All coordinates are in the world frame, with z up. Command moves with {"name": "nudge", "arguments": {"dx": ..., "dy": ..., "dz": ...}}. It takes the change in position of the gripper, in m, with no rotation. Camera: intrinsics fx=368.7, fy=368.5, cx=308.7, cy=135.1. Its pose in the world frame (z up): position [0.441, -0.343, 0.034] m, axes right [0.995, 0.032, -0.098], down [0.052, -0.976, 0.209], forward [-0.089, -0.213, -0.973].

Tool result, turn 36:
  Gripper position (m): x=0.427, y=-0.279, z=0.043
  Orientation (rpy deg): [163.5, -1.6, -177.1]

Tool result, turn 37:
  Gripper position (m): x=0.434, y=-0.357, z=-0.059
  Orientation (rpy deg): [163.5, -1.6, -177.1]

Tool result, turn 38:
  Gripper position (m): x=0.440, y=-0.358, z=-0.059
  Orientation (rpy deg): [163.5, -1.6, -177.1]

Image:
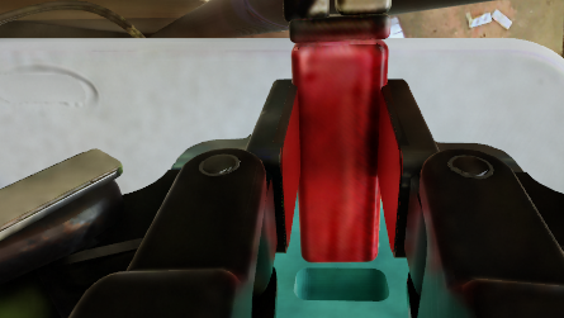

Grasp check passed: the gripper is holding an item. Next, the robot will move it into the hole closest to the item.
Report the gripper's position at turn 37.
x=0.434, y=-0.357, z=-0.059
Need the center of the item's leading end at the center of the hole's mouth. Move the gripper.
{"name": "nudge", "arguments": {"dx": 0.001, "dy": -0.011, "dz": -0.003}}
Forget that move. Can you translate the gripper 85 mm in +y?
{"name": "nudge", "arguments": {"dx": 0.000, "dy": 0.085, "dz": 0.000}}
